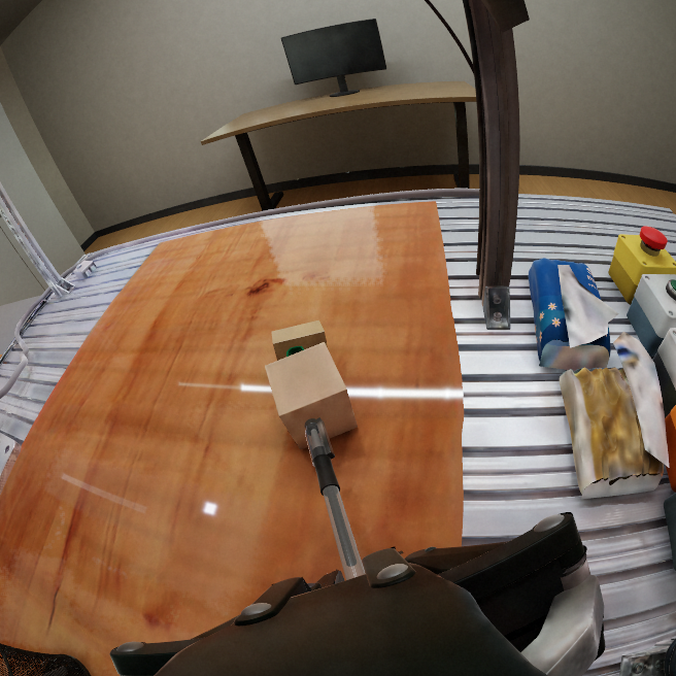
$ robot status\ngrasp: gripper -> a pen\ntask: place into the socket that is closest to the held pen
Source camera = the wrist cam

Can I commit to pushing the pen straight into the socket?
Yes. It's lined up and straight, so slide it straight in.
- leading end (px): (313, 423)
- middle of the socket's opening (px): (295, 353)
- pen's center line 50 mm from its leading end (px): (326, 470)
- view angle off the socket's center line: 26°
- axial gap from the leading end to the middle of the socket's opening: 120.4 mm
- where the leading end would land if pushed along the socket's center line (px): (295, 353)
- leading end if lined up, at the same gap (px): (313, 423)
